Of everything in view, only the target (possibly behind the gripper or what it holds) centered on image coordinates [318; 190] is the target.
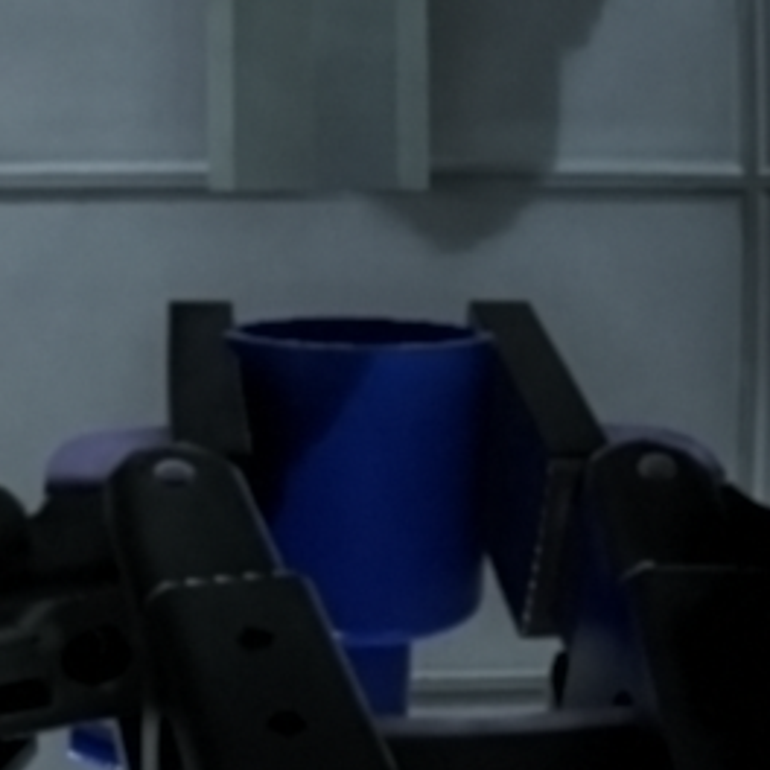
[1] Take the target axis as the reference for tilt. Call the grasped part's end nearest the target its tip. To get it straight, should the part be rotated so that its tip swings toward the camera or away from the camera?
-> Away from the camera
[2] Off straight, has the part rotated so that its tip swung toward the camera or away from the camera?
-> Toward the camera
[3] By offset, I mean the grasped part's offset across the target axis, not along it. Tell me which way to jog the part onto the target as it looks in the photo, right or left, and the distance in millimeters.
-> Left, 4.3 millimeters
